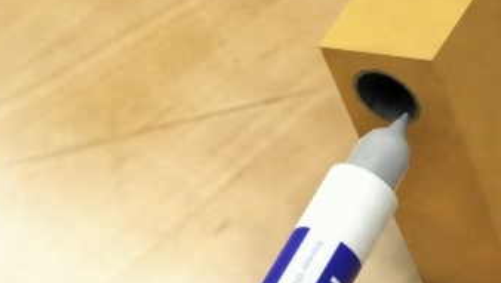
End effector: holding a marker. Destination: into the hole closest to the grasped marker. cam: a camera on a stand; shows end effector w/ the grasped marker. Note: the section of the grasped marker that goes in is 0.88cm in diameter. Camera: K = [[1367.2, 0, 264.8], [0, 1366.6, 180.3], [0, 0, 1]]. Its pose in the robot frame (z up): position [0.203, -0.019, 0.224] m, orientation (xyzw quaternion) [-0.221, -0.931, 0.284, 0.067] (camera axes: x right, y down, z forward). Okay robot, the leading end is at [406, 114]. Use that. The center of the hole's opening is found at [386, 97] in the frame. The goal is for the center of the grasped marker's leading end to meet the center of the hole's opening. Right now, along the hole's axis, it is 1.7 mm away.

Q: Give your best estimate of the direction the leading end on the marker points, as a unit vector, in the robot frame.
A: [-0.83, -0.56, 0.10]
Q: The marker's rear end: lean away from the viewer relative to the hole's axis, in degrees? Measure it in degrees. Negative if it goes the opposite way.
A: 4.9
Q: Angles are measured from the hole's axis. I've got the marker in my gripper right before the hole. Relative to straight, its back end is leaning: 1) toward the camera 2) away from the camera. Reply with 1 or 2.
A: 2
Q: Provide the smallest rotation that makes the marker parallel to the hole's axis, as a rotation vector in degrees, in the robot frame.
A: [3, -5, -1]
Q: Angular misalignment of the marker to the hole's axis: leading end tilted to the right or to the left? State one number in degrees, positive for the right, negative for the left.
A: -2.7
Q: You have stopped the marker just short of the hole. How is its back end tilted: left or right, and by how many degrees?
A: Right, 2.7°
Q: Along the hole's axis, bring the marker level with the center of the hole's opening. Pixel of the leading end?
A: [411, 107]
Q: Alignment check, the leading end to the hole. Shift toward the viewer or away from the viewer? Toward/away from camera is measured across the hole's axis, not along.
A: away
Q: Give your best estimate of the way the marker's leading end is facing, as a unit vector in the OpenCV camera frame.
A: [0.49, -0.77, 0.40]
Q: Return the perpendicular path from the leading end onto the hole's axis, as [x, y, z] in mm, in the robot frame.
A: [2.4, -3.8, -0.4]
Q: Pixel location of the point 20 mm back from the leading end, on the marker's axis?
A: [348, 214]
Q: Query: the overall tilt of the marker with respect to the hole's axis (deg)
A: 5.6 deg
